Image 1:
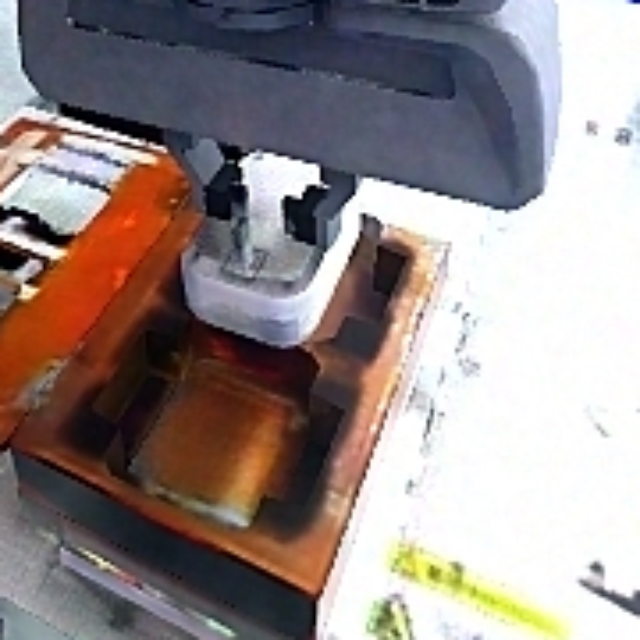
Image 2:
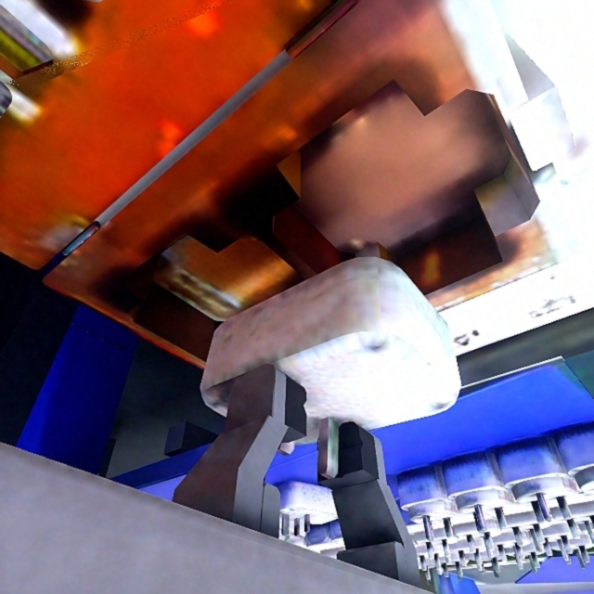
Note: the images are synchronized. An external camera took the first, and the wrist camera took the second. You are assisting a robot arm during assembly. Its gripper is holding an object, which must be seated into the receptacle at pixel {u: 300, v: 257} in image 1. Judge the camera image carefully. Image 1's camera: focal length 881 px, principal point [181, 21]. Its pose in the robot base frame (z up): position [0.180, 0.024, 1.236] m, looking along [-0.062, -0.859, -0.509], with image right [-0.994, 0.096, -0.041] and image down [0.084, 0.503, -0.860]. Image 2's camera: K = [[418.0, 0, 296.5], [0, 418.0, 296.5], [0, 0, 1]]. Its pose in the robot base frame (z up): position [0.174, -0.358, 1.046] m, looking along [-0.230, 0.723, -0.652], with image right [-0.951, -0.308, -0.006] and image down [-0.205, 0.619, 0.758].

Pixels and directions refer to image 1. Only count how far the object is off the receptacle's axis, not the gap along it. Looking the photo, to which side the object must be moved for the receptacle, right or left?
Right
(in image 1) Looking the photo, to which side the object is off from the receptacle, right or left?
Left
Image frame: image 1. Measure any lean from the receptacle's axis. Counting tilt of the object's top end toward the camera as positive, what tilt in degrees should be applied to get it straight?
-2°
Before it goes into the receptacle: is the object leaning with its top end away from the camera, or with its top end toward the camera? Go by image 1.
toward
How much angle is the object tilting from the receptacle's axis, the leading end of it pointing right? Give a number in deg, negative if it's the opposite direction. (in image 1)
+4
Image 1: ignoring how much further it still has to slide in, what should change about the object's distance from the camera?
make it farther
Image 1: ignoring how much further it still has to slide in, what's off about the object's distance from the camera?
it's too close
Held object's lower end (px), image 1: [276, 267]
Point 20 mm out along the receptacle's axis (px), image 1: [301, 226]
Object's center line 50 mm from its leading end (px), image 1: [269, 179]
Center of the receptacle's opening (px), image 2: [402, 218]
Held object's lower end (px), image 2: [326, 328]
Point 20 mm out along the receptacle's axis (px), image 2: [411, 255]
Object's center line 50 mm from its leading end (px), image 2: [321, 465]
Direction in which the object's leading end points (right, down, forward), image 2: [0.08, -0.75, 0.65]
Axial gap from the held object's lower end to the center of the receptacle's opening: 31.4 mm
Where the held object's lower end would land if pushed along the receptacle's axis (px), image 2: [323, 268]
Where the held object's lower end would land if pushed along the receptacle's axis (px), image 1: [275, 318]
